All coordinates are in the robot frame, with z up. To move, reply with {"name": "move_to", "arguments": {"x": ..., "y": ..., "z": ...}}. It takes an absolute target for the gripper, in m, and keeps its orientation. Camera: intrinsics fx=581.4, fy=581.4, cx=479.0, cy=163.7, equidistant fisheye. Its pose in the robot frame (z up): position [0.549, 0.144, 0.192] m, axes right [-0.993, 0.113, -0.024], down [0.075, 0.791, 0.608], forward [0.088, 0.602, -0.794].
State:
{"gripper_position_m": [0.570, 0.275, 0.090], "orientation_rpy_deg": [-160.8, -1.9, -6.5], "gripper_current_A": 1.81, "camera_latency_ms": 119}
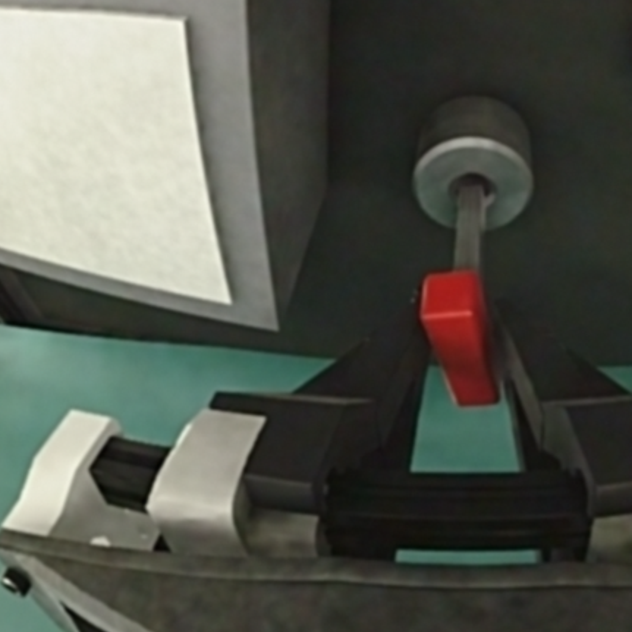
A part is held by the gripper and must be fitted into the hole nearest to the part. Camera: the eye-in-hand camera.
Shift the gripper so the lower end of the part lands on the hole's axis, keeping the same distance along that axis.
{"name": "move_to", "arguments": {"x": 0.570, "y": 0.275, "z": 0.090}}
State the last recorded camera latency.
119 ms
